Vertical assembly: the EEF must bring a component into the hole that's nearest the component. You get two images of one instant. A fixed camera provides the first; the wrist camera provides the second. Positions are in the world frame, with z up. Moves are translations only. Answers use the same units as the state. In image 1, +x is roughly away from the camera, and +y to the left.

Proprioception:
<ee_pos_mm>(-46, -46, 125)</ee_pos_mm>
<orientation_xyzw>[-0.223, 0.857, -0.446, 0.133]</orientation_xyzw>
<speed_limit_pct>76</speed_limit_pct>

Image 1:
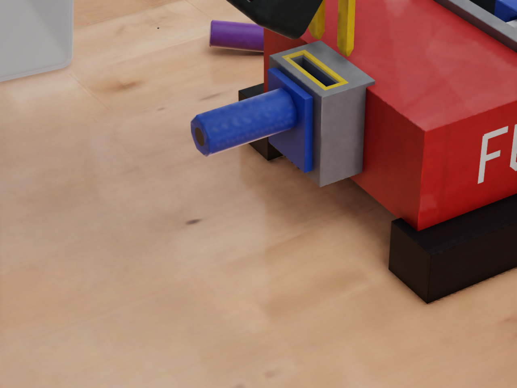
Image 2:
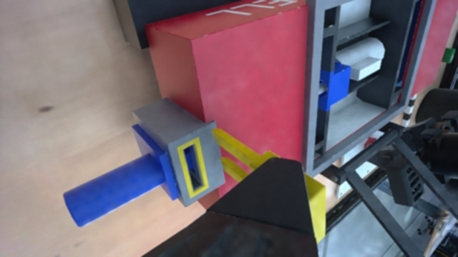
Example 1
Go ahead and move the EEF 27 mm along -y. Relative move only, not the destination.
(0, -27, 0)
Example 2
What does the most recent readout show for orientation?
[-0.223, 0.857, -0.446, 0.133]
